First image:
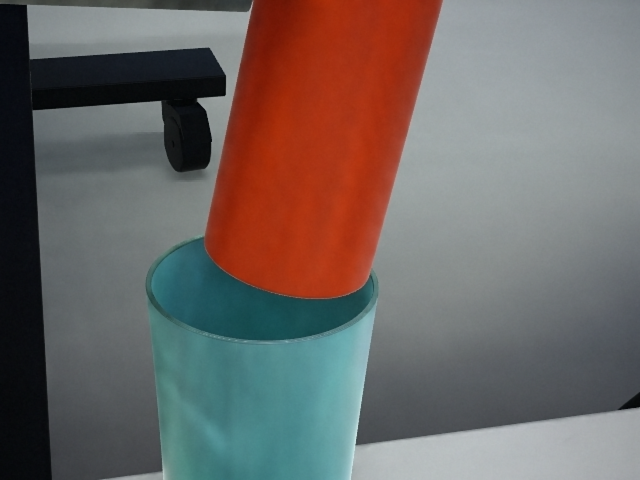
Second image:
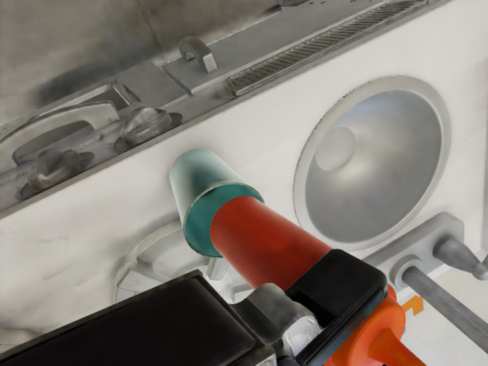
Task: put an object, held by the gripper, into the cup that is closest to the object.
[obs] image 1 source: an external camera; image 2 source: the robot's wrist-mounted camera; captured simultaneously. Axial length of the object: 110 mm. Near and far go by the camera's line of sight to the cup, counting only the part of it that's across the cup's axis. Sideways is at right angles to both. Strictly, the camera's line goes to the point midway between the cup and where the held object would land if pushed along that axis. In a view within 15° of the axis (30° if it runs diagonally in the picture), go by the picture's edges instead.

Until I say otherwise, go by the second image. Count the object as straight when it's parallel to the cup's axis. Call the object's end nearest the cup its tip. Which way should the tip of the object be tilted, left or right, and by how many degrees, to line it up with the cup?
Right, 11 degrees

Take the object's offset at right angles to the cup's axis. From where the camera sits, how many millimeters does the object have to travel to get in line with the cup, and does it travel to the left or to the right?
4.3 mm, to the left

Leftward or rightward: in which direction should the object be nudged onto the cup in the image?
Leftward
